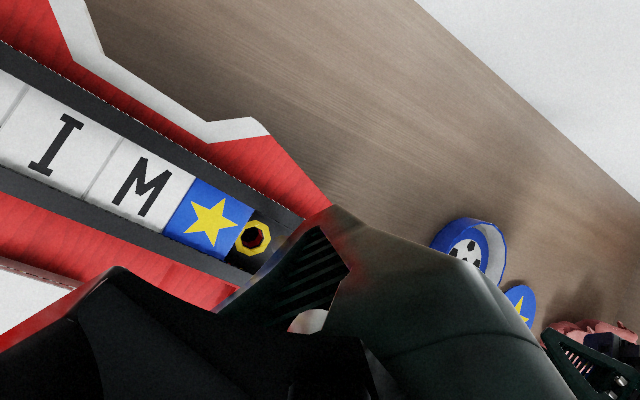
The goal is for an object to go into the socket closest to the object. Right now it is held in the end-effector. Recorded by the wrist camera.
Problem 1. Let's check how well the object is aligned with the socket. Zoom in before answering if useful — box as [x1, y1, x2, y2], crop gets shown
[210, 180, 320, 290]
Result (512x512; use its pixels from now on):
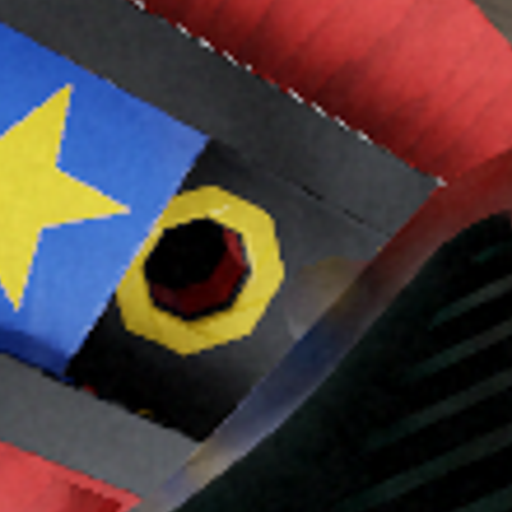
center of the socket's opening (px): (199, 270)
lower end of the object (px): (316, 302)
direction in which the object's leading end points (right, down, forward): [-0.47, 0.07, 0.88]
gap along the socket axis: 12 mm
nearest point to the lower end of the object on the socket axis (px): (225, 306)
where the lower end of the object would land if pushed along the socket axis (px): (284, 267)
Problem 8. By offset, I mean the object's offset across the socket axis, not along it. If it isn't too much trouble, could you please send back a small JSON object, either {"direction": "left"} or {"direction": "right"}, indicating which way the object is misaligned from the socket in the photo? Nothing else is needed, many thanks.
{"direction": "right"}
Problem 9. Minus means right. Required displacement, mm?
10 mm
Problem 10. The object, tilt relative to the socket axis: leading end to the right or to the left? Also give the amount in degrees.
Hard to tell from this view: probably between 33° left and 3° right. I'd look again from closer, or from another side.
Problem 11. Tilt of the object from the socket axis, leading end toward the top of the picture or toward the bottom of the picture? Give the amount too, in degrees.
Can't tell exactly from this view: probably between 6° down and 42° down. A closer look or another angle would help.
